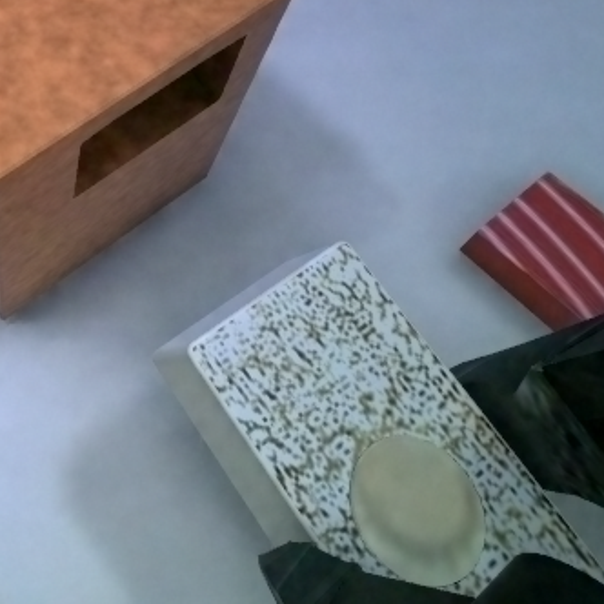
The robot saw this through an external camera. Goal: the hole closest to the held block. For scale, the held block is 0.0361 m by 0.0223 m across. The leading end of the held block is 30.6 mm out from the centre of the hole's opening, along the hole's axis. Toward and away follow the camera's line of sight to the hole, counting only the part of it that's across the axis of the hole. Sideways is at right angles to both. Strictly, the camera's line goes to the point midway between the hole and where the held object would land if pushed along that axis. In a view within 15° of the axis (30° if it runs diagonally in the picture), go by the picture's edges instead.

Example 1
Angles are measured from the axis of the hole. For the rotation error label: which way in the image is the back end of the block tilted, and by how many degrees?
Left, 7.2°
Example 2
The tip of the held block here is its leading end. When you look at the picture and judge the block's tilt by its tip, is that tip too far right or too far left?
The tip is too far right.
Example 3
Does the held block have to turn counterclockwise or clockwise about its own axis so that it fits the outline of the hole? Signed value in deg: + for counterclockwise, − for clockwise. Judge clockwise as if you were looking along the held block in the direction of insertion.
0.6
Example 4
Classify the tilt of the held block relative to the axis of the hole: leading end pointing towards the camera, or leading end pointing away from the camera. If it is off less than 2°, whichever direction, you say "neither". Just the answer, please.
towards
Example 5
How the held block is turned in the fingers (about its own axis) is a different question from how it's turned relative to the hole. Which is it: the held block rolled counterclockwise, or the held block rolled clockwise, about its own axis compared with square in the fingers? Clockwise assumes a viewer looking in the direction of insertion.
counterclockwise
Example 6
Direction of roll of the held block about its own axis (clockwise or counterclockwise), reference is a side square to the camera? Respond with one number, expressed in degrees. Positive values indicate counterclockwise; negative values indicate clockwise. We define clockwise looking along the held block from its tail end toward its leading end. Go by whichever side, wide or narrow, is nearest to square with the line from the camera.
-22.8
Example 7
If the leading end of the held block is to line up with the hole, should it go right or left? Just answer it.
right
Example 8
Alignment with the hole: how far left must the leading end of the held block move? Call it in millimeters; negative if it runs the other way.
-11
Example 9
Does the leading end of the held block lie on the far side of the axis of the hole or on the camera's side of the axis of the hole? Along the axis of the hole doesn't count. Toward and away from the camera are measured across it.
far side
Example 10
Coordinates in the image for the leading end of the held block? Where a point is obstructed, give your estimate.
(242, 298)
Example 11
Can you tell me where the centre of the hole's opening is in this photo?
(157, 118)
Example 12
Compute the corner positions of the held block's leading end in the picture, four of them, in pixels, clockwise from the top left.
(147, 355), (290, 258), (345, 236), (184, 347)
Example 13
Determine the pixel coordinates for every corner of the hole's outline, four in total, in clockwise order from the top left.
(81, 141), (248, 31), (219, 99), (73, 199)
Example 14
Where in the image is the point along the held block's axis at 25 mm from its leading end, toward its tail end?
(335, 427)
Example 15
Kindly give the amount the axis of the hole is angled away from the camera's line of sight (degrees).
73.1
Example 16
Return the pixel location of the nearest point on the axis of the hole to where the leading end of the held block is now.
(286, 251)
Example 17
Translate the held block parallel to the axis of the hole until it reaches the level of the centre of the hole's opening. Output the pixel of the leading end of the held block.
(130, 174)
